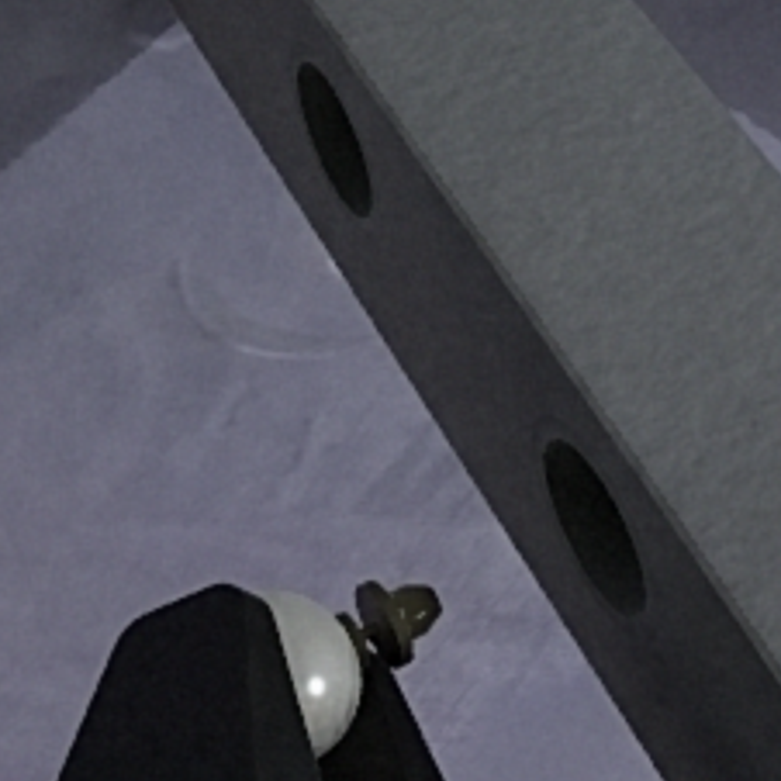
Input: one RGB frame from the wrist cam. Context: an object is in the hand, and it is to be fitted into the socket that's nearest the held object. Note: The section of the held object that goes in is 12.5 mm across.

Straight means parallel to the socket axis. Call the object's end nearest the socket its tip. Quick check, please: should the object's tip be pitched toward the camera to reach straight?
Yes
